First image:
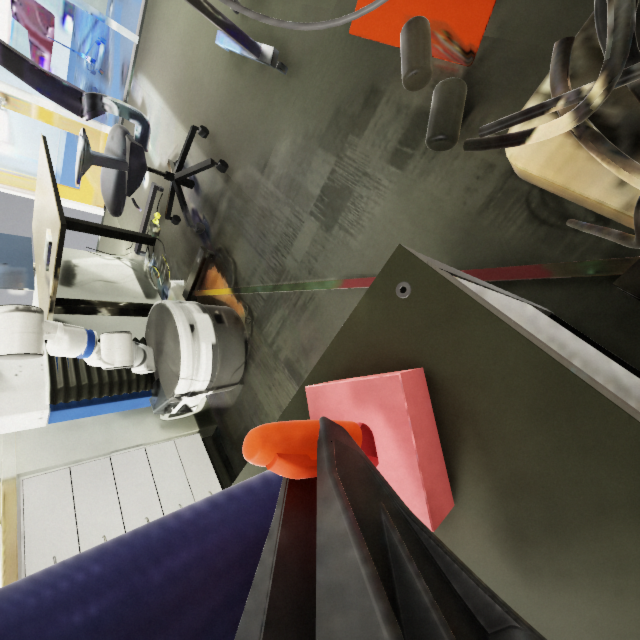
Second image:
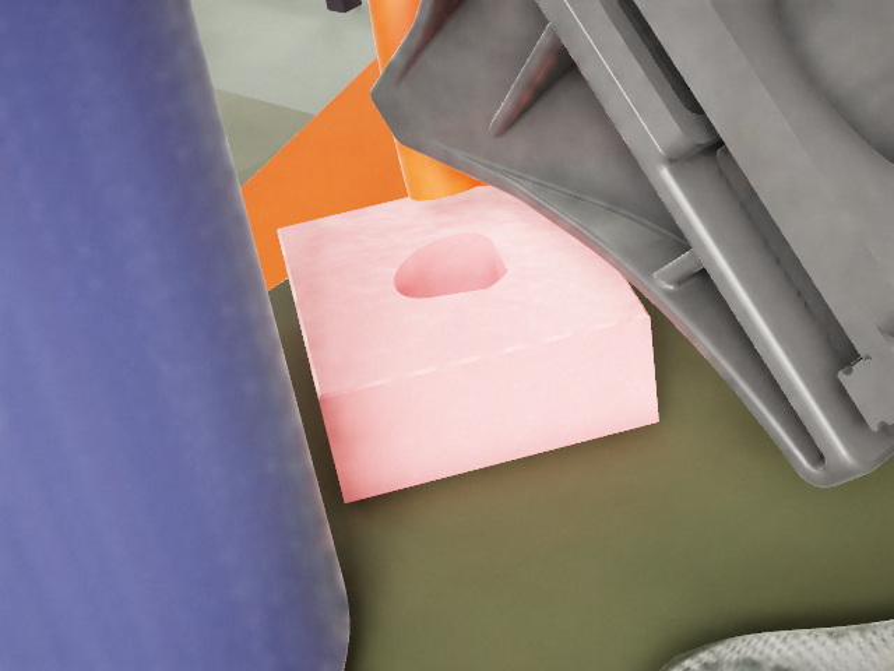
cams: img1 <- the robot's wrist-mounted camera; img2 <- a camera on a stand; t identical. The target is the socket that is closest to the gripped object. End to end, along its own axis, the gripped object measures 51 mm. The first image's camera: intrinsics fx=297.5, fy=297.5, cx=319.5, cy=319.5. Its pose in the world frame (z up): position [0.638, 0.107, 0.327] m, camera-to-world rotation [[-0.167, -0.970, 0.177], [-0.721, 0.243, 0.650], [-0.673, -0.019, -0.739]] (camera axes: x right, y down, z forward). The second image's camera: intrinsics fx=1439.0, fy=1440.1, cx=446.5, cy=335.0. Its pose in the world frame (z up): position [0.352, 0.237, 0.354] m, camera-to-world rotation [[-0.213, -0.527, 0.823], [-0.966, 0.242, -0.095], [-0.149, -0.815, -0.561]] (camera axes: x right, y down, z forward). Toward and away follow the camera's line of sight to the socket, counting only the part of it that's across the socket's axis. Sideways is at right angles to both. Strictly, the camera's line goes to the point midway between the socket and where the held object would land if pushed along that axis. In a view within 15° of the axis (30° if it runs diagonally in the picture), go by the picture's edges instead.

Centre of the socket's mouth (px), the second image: (449, 266)
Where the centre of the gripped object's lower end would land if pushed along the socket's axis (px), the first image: (365, 436)
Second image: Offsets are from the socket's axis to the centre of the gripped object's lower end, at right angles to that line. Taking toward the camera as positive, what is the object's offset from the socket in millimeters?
-5.5 mm
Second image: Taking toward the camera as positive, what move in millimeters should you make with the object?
5.5 mm
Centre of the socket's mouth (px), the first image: (358, 446)
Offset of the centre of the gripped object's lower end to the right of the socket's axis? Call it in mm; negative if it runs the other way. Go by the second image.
+4.8
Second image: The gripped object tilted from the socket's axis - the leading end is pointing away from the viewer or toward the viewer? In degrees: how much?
Toward, 15 deg
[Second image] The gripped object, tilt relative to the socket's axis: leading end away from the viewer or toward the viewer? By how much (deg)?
Toward, 15 deg
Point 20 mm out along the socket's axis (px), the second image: (434, 179)
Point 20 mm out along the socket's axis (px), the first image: (332, 459)
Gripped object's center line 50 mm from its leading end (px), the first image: (252, 446)
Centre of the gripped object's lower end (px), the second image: (459, 182)
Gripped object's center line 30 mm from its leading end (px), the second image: (425, 34)
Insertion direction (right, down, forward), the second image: [0.15, 0.81, 0.56]
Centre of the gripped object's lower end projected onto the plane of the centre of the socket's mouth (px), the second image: (470, 248)
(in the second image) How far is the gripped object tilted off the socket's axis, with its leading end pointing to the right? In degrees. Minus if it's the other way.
+3
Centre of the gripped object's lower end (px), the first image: (346, 445)
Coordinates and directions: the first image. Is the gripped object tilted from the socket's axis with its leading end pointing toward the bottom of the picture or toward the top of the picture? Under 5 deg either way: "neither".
Down
